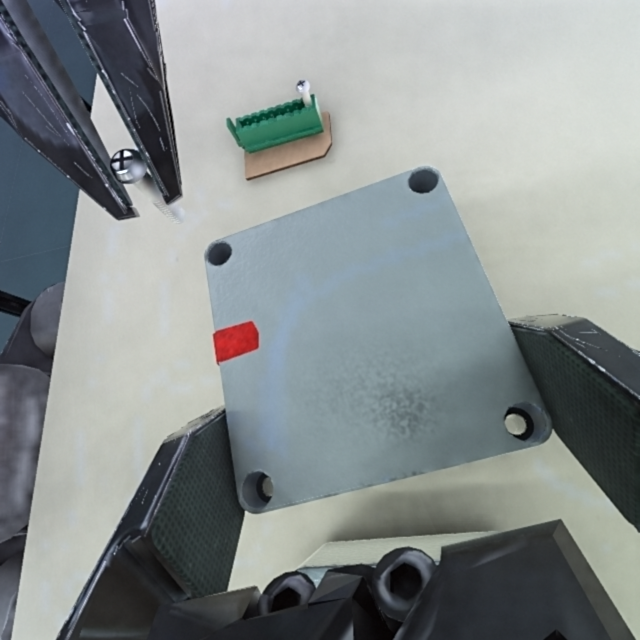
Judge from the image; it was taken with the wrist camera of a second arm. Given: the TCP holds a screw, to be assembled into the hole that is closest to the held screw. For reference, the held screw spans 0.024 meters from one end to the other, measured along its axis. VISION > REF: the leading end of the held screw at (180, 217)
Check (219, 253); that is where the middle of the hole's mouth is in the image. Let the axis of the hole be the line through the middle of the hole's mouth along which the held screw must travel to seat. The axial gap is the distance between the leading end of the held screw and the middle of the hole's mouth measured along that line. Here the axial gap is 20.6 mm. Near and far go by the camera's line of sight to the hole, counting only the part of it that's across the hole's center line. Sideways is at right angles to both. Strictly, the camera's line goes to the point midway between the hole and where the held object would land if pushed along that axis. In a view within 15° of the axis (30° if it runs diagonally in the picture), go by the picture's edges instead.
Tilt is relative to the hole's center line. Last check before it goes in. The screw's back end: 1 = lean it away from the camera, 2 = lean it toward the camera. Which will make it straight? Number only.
1
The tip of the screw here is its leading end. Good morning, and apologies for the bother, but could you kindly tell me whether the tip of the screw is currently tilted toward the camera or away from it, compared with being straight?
Away
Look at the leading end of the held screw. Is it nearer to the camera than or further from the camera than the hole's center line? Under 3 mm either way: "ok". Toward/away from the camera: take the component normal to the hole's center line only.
ok
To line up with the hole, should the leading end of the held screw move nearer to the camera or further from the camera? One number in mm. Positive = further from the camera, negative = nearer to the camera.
0.5
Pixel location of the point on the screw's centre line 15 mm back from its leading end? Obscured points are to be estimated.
(147, 185)
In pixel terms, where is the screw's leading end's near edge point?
(185, 222)
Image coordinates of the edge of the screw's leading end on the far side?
(174, 213)
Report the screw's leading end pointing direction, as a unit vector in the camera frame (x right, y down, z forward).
[0.12, 0.22, 0.97]
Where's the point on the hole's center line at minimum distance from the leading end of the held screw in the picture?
(179, 216)
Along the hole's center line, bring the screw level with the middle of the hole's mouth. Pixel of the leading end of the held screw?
(220, 254)
